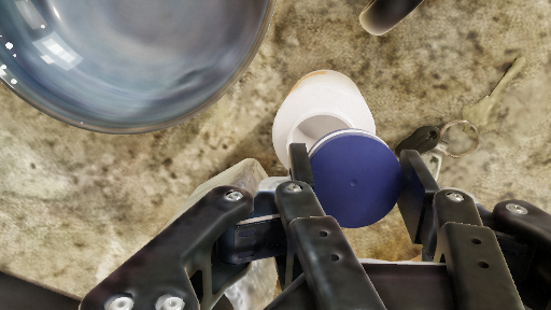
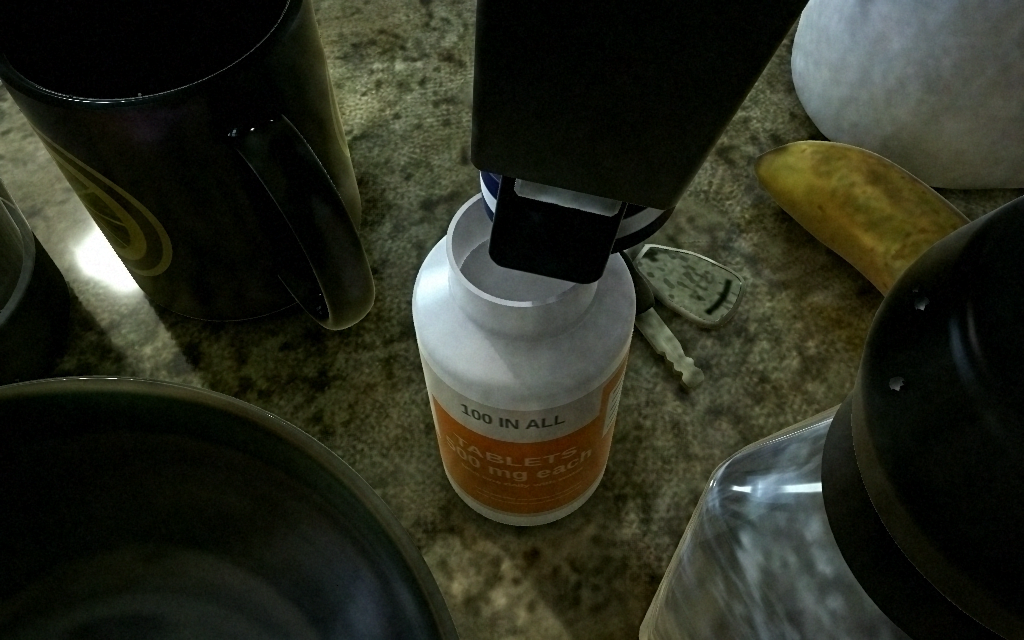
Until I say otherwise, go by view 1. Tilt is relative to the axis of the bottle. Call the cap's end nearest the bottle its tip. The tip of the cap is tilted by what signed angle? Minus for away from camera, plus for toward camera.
-4°
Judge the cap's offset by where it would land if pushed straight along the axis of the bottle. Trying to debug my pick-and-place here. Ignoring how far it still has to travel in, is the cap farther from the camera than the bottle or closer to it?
Farther
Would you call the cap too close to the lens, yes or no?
No
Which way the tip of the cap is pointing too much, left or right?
It points too much to the left.
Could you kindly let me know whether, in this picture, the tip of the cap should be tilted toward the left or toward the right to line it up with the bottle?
The tip should be tilted toward the right.
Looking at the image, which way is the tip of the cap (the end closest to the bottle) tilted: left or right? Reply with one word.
left
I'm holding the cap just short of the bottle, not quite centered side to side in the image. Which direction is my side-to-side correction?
Leftward.
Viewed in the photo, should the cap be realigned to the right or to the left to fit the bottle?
Left
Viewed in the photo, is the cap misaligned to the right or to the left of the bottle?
Right
